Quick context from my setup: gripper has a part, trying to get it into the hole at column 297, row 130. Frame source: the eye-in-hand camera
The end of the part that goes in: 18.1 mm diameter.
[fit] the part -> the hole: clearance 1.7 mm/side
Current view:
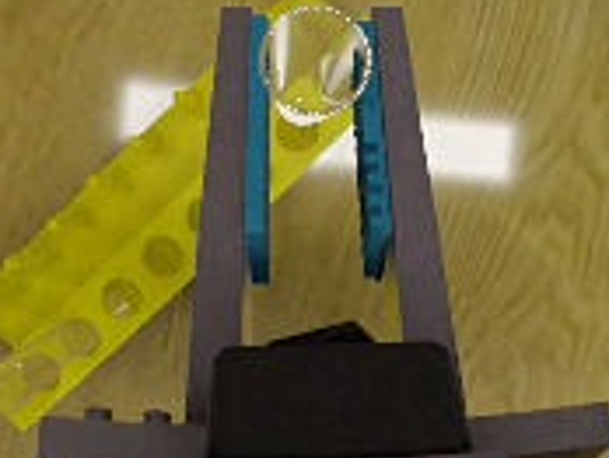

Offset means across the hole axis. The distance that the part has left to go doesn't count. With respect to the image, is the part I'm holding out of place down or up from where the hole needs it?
up

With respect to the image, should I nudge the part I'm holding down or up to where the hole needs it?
down

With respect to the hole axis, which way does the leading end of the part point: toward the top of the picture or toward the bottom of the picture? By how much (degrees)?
0°

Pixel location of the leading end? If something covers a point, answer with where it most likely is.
(302, 100)

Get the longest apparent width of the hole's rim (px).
44 px

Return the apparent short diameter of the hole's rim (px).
43 px

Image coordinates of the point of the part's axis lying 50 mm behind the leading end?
(304, 95)

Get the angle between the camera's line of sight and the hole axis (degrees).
1°

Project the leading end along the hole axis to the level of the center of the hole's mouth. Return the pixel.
(299, 107)
